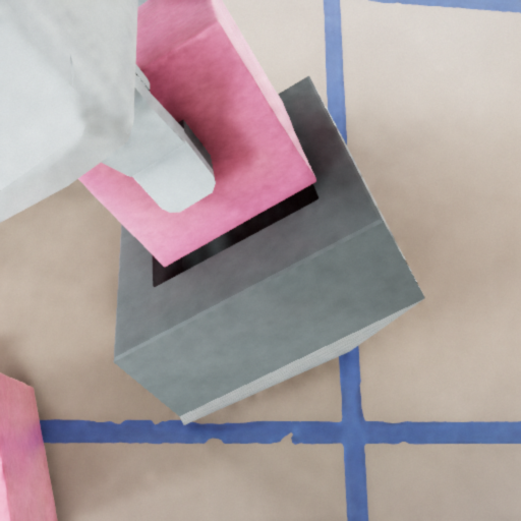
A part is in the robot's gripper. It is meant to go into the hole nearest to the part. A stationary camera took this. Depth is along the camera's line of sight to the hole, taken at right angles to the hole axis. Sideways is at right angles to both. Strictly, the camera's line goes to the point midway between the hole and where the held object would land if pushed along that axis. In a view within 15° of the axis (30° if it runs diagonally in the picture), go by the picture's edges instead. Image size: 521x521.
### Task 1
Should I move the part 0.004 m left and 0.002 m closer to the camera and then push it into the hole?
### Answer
Yes. It's already straight, so go ahead.

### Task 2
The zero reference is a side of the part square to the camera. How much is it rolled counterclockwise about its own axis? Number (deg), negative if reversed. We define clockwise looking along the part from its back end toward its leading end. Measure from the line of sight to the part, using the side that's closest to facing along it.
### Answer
-14

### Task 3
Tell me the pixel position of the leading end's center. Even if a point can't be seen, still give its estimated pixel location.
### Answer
(228, 179)

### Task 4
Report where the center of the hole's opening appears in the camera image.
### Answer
(223, 192)

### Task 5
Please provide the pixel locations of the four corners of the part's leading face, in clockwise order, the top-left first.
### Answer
(159, 177), (284, 101), (317, 182), (164, 270)

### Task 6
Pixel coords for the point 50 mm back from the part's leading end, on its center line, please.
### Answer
(143, 67)

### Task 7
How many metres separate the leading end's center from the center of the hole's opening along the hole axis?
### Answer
0.002 m

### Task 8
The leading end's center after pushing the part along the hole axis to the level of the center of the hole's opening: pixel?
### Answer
(231, 182)

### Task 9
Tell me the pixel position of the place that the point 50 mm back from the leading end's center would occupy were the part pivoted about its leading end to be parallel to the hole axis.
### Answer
(145, 65)
